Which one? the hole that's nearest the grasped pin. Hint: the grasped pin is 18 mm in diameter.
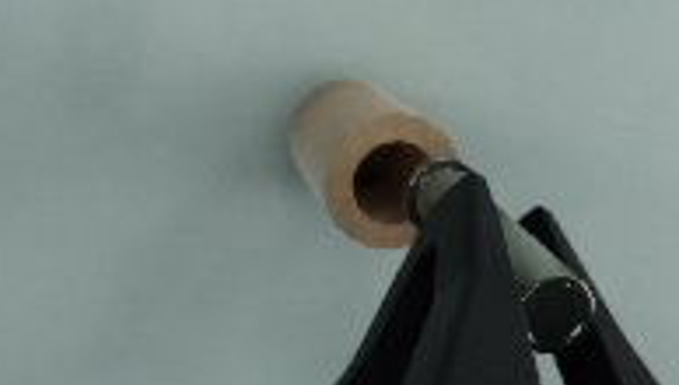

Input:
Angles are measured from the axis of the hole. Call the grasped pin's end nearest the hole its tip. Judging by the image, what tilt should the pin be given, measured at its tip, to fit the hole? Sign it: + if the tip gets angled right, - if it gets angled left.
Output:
-4°
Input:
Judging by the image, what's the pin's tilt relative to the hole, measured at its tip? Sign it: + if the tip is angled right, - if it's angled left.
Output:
4°
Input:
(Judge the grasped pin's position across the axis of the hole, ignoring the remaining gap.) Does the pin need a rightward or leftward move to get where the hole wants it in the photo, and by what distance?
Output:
Leftward, 6.8 mm
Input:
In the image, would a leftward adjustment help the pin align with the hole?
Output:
Yes
